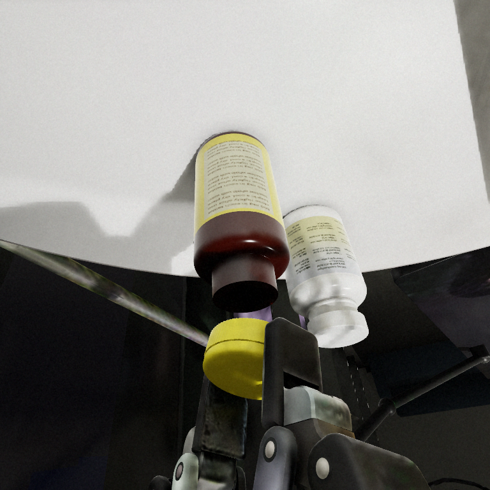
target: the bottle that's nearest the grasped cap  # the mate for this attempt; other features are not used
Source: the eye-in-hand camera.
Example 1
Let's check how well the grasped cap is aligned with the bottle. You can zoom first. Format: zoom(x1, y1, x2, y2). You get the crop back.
zoom(160, 240, 320, 400)
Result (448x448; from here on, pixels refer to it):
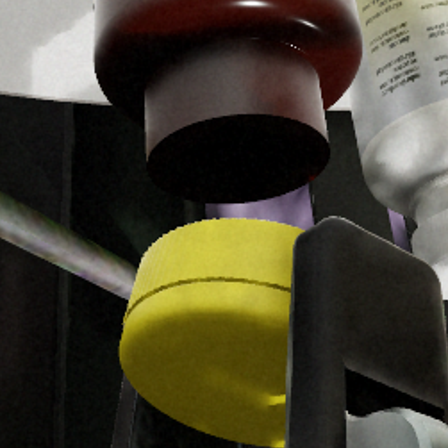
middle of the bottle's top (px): (238, 162)
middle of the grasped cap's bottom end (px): (263, 297)
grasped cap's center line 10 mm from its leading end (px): (253, 357)
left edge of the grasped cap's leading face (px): (140, 283)
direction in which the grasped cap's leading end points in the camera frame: [0.17, -0.63, 0.76]
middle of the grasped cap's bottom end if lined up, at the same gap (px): (251, 299)
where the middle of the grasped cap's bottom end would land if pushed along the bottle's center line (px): (249, 161)
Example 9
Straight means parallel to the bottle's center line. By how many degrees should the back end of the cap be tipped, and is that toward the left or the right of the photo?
14°, toward the right.
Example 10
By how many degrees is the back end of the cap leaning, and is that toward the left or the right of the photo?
14°, toward the left.
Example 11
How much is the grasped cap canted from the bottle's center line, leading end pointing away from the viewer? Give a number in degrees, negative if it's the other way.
13
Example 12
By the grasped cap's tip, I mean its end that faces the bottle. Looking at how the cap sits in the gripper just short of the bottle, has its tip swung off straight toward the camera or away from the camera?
Its tip has swung 13° away from the camera.
